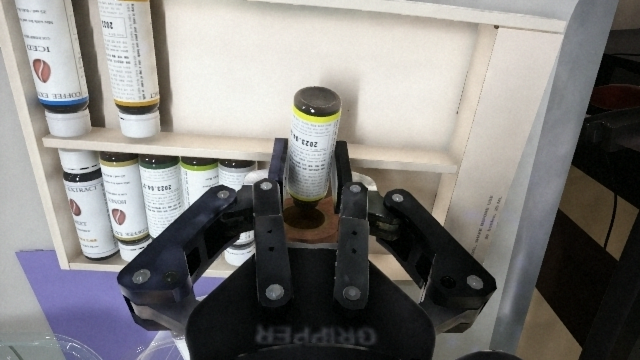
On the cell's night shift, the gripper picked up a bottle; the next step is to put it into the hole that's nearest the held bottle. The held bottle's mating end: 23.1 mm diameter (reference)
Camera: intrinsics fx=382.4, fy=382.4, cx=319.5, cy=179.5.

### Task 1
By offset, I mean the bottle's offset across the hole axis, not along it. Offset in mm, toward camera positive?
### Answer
-5.3 mm

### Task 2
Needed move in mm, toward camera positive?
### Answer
5.3 mm

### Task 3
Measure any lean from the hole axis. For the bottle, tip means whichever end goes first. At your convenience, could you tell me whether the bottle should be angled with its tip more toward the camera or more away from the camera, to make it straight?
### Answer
Toward

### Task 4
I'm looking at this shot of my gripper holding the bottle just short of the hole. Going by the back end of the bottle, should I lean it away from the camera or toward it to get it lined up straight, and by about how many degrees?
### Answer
Away from the camera, 15°

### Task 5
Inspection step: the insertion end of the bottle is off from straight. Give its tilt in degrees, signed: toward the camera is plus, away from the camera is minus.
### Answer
-15°
